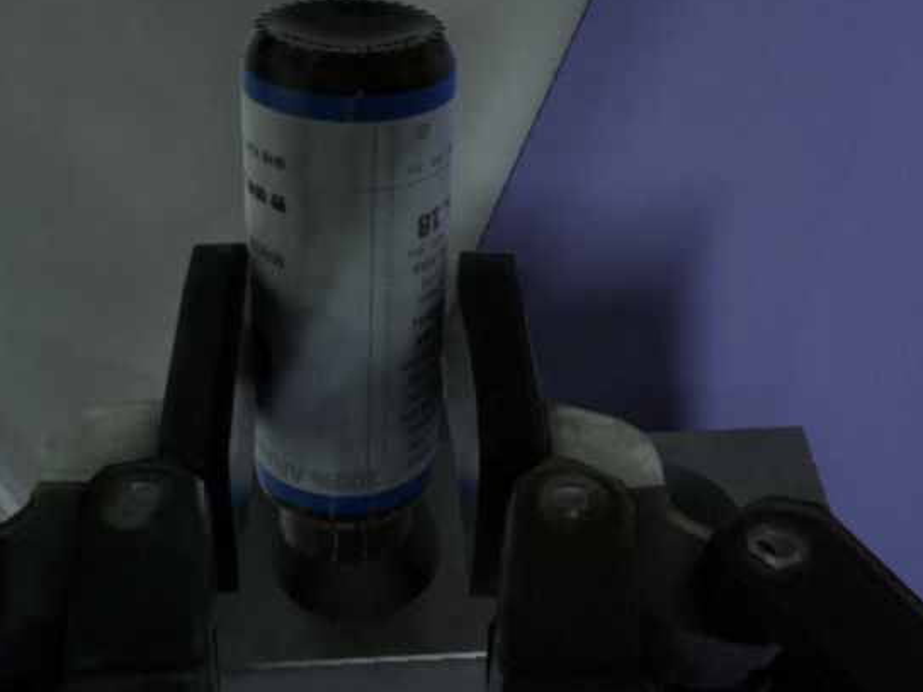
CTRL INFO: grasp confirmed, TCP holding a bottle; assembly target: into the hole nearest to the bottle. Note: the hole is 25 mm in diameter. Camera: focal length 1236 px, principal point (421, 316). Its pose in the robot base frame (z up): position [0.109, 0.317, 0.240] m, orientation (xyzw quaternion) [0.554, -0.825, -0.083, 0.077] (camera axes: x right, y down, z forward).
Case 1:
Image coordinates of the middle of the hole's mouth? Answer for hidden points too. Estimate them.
(355, 545)
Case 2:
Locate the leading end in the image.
(345, 518)
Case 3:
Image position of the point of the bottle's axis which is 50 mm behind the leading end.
(348, 189)
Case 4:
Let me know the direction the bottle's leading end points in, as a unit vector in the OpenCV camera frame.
[-0.04, 0.86, 0.51]
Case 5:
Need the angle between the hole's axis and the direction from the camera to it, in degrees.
34°
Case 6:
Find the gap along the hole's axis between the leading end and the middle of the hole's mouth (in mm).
10 mm
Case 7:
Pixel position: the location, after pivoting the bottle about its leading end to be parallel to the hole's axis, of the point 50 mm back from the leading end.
(321, 252)
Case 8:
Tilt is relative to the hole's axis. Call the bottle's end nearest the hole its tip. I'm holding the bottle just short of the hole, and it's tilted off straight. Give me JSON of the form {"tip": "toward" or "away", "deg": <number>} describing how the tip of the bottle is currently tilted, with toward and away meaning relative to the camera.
{"tip": "toward", "deg": 15}
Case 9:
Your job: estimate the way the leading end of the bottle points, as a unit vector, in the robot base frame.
[-0.87, 0.38, -0.31]
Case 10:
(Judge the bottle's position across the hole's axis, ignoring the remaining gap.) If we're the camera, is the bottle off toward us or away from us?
toward us
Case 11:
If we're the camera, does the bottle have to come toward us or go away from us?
away from us
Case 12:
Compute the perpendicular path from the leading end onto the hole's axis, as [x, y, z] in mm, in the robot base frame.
[0.9, -1.4, -2.1]
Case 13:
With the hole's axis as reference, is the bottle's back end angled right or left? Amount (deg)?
Right, 4°
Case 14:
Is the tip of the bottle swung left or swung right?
It's swung left.
